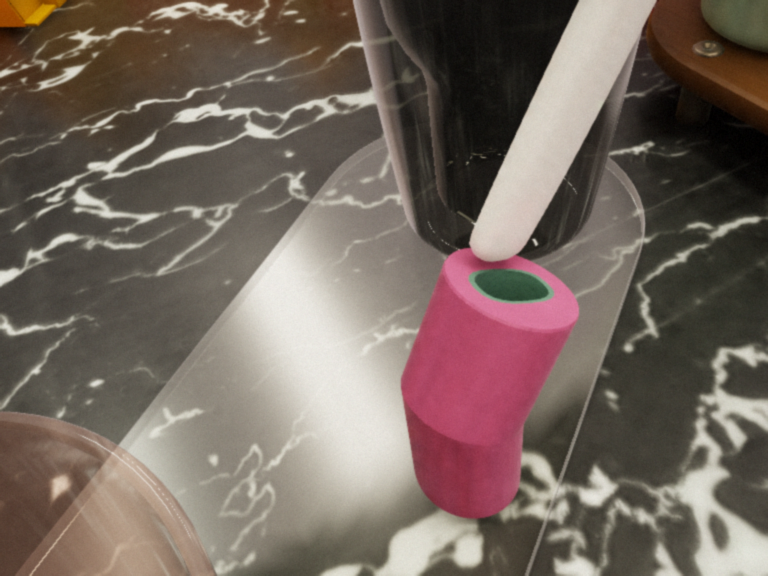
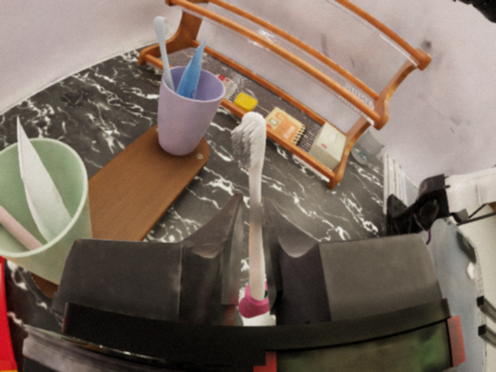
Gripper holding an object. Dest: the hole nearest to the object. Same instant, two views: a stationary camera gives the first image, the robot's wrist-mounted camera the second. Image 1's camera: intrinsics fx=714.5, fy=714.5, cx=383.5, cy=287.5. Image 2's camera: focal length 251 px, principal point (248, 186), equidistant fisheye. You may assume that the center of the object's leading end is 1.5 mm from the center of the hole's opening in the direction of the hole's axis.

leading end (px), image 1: (488, 259)
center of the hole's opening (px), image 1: (511, 285)
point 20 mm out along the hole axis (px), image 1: (550, 198)
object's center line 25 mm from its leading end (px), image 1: (541, 153)
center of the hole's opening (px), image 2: (259, 292)
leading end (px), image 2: (257, 298)
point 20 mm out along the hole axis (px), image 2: (258, 284)
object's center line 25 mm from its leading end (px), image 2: (257, 287)
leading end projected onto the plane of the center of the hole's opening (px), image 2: (257, 299)
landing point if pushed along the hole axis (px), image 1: (486, 265)
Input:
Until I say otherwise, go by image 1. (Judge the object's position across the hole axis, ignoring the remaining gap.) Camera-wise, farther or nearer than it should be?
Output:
Farther
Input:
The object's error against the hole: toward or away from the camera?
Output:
Away
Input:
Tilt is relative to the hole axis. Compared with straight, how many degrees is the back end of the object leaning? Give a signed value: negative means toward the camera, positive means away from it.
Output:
-2°
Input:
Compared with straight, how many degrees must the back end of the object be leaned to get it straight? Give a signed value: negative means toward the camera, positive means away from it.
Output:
+2°
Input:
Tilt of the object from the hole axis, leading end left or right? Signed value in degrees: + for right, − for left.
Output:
-4
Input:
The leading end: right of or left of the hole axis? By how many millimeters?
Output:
6 mm left
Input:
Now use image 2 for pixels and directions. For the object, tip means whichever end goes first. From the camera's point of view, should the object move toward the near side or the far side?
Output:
Toward the far side.
